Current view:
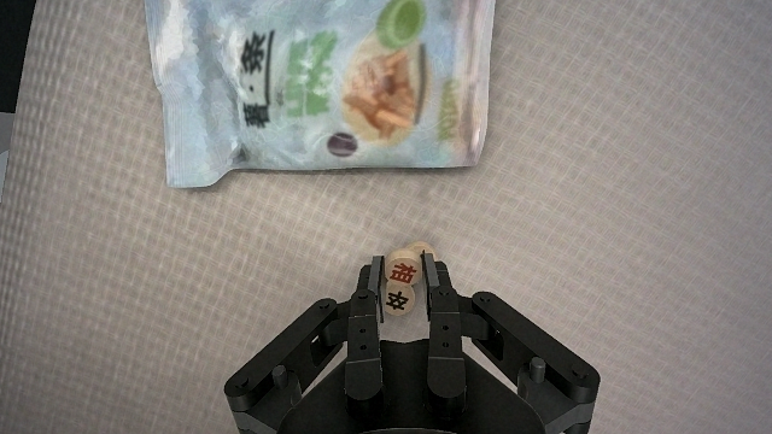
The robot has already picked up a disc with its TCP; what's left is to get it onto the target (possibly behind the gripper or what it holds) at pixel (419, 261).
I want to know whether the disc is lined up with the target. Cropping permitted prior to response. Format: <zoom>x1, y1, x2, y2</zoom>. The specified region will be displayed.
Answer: <zoom>340, 180, 470, 310</zoom>
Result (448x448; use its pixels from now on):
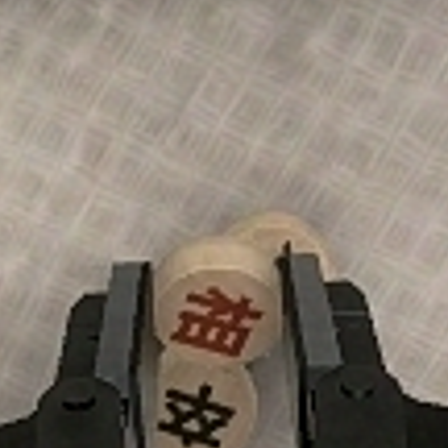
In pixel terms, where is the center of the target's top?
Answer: (272, 283)
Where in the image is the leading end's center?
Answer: (216, 282)
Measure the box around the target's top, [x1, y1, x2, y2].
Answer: [212, 225, 333, 339]
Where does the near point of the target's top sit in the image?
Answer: (265, 225)
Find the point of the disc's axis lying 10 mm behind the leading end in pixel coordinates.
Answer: (217, 318)
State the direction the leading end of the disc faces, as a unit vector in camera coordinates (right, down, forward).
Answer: [0.03, -0.50, 0.86]
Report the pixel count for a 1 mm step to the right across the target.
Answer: 5.2
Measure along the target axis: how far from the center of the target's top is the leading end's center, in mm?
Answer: 10.0 mm
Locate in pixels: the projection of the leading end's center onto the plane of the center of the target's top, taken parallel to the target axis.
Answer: (215, 265)
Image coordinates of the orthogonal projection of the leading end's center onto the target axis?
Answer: (276, 301)
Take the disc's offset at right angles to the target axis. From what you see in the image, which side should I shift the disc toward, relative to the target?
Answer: The right
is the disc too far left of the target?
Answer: yes
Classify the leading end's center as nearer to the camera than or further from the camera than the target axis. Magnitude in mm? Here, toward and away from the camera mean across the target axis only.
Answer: Nearer, 4.9 mm
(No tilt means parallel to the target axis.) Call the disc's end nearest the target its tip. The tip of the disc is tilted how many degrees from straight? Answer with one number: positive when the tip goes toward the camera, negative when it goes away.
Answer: +19°
